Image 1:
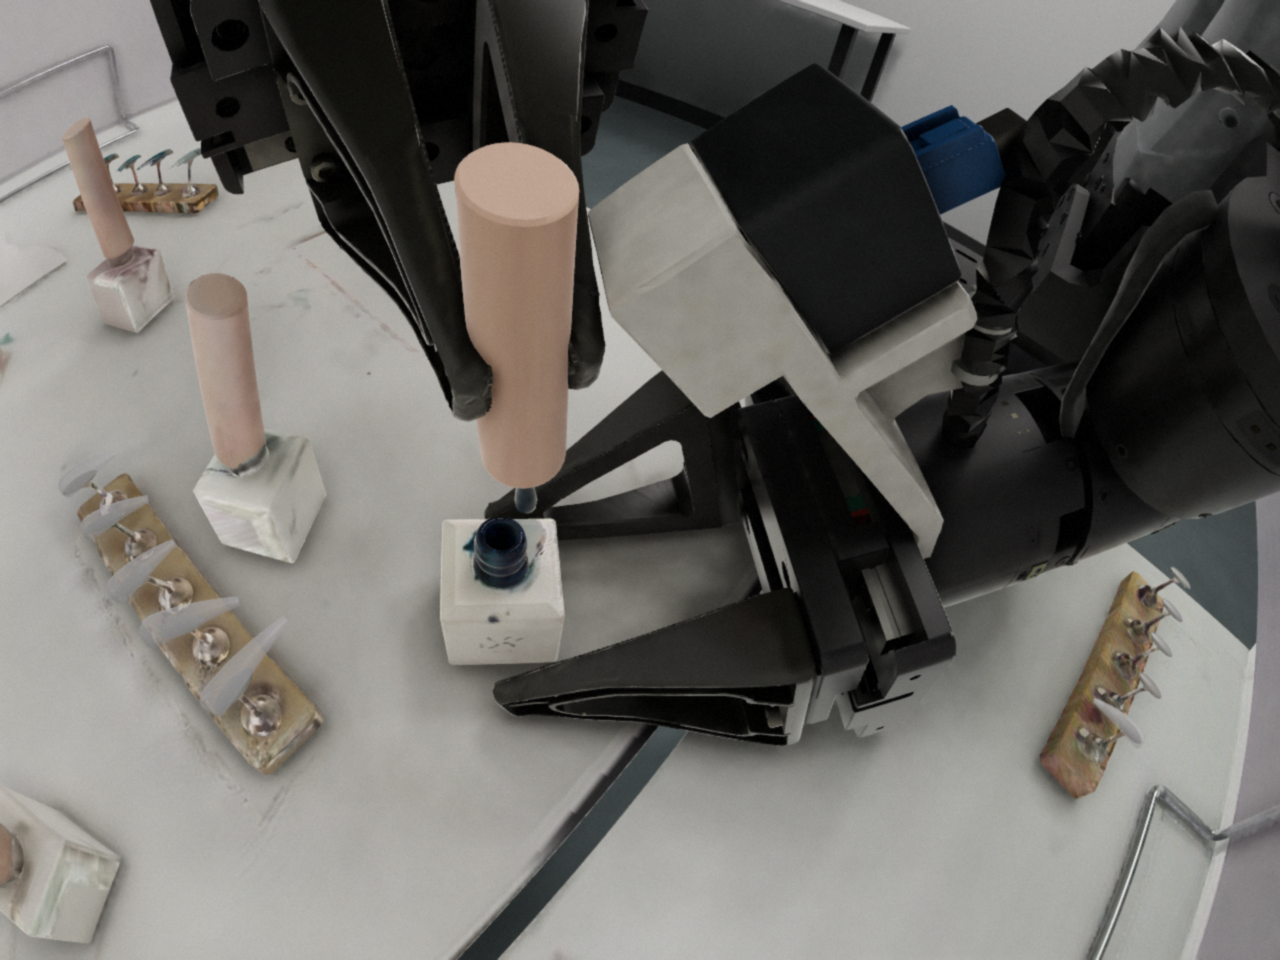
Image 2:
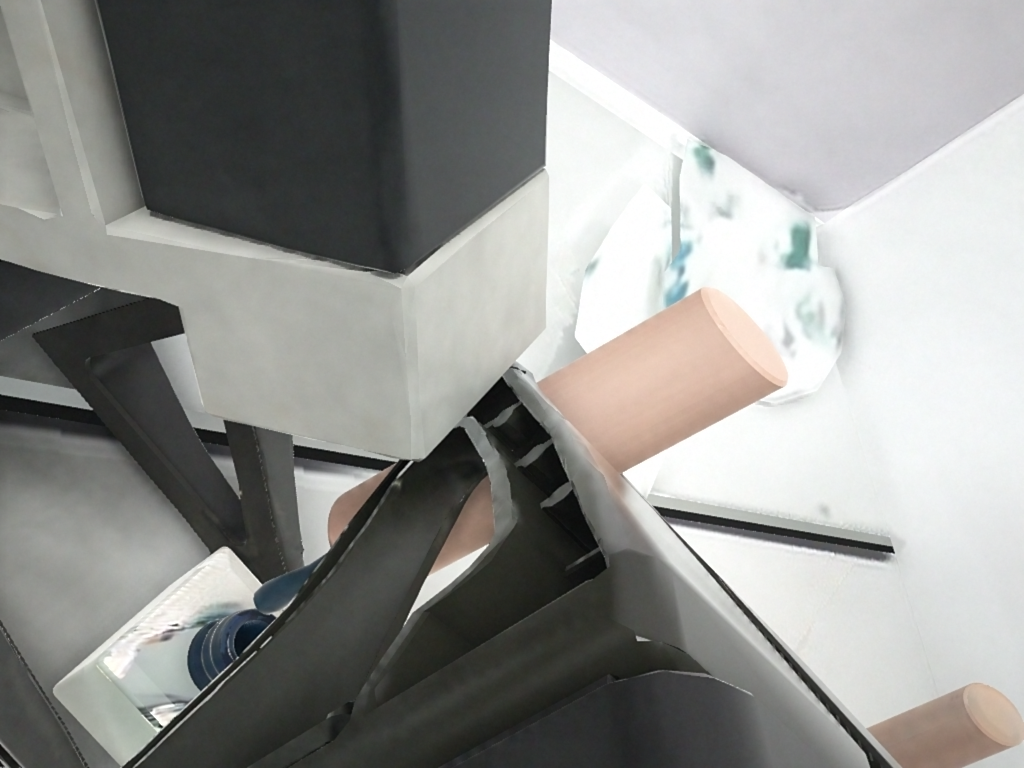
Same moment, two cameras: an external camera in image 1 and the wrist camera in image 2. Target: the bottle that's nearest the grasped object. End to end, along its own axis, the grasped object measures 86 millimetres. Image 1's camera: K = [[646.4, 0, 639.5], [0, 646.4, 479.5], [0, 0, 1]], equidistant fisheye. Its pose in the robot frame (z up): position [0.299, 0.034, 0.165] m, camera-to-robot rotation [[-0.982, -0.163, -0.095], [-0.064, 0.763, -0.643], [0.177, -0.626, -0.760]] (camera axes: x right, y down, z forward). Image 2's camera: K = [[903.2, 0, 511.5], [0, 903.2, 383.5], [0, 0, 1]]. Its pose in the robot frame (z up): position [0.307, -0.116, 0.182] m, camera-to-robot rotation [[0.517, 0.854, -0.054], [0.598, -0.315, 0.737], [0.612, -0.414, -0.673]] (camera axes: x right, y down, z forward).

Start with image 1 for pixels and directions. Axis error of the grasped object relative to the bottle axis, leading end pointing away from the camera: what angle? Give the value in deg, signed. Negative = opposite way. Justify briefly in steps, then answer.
If it were straight, the grasped object would be seen about 37° from end-on
It's seen about 24° from end-on
Its rear end leans 37 - 24 = 13° closer to the camera, so its leading end points farther from the camera
Answer: +13

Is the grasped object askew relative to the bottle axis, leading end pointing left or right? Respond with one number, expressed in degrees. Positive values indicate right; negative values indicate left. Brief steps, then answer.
Leading end at (526, 506)
50 mm back along its center line: (520, 369)
If it were straight, that would be at (541, 319)
The difference has a component of 18.5 px left
At about 6.48 px/mm, that's 18.5 / 6.48 = 2.9 mm
Its rear end leans asin(2.9 / 50) = 3° that way, so its leading end points right
Answer: +3

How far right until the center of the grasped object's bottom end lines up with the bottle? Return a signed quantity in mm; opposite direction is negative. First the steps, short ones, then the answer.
Leading end at (526, 506), bottle at (500, 534)
Gap along the axis ≈ 10.3 mm
Pushed straight in, it lands at (524, 533)
Its miss has a component of 23.8 px right
Scale that way ≈ 4.36 px/mm
Offset = 23.8 / 4.36 = 5.5 mm
Answer: -5.5

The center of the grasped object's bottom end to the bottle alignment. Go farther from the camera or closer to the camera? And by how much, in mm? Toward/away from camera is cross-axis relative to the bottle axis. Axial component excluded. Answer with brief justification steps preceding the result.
Image 1: leading end at (526, 506), bottle at (500, 534)
Image 2: leading end at (261, 603), bottle at (258, 642)
Let g be the gap along the axis, d the offset away from image 1's camera, and s the offset to the right in image 1
s ≈ 5.5 mm
In image 1 it looks 6.2 mm out along the axis: 0.56 g + 0.83 d - 0.03 s = 6.2
In image 2 it looks 2.8 mm out along the axis: 0.45 g - 0.87 d - 0.22 s = 2.8
Solving: g = 10.3 mm, d = 0.7 mm
Answer: 0.7 mm closer
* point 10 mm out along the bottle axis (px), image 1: (501, 508)
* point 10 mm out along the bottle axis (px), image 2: (285, 628)
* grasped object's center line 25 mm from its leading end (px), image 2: (370, 542)
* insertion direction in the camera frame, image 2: [-0.61, 0.41, 0.67]
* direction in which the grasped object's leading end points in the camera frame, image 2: [-0.74, 0.45, 0.49]
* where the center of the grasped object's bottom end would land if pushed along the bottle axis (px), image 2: (233, 619)
